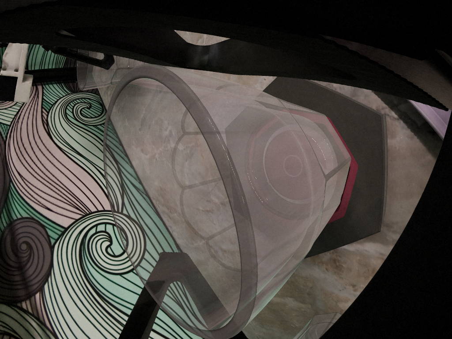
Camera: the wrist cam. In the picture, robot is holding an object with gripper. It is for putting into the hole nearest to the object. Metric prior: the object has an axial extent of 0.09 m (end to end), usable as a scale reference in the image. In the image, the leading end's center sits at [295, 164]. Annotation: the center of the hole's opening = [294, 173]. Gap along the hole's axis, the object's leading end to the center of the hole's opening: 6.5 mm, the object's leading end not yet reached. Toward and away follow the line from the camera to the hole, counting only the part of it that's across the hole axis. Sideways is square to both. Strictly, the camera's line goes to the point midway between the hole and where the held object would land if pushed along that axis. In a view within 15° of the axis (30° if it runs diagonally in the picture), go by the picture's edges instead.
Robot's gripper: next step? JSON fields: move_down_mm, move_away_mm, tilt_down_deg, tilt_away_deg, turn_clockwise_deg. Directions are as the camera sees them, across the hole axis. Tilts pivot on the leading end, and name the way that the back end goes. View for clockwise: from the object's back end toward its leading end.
{"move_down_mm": 4.0, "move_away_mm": 6.5, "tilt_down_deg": 2, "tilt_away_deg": -1, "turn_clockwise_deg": 0}
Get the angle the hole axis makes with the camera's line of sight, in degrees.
29°
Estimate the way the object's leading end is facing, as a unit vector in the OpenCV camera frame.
[0.71, -0.17, 0.68]
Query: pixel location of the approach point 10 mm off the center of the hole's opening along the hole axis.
[287, 176]
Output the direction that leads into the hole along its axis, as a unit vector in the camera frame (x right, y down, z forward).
[0.68, -0.20, 0.71]
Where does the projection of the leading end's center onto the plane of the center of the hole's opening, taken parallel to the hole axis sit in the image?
[300, 162]
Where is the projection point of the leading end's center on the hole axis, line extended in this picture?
[289, 175]
